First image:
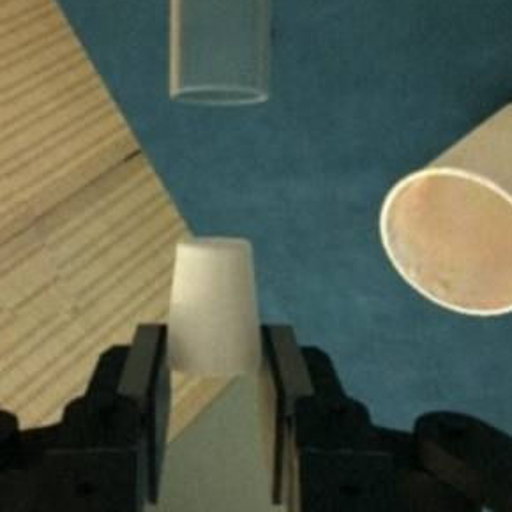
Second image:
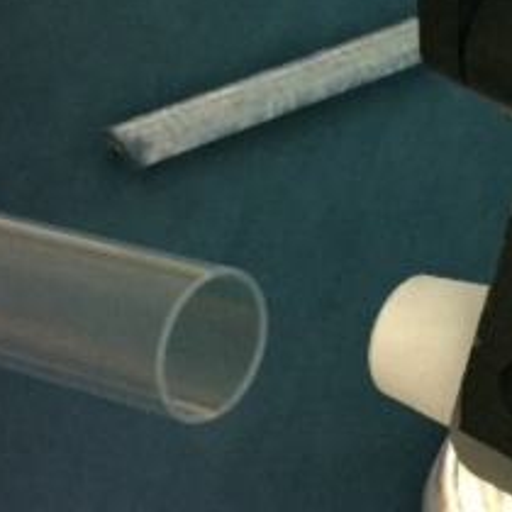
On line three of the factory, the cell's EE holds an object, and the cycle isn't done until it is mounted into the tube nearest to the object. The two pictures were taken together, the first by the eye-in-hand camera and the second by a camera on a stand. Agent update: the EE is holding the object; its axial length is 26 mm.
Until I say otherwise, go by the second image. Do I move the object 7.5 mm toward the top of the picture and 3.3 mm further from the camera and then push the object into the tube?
Not yet. That move goes the wrong way. Swing the object's back end 4° toward the top of the picture, pivoting on its leading end. Move the object 7.5 mm toward the bottom of the picture and 3.3 mm further from the camera. Then push it straight in.

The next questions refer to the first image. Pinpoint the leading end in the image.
[214, 240]

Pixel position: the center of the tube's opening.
[219, 98]

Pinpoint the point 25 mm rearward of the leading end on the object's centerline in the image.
[213, 358]

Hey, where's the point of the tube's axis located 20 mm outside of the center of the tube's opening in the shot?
[218, 193]

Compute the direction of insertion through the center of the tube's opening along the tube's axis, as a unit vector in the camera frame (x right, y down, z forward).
[0.01, -0.99, -0.12]

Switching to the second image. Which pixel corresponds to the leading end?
[403, 332]

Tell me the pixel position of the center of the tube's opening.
[217, 346]

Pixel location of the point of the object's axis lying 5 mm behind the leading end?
[436, 344]

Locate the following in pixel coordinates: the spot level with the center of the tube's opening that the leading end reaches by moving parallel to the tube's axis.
[218, 287]

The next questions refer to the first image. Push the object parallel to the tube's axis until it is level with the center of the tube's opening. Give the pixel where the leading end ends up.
[216, 92]

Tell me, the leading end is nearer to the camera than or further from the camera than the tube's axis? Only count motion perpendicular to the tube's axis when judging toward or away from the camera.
nearer

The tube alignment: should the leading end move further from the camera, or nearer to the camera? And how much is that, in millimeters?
further, 8.2 mm
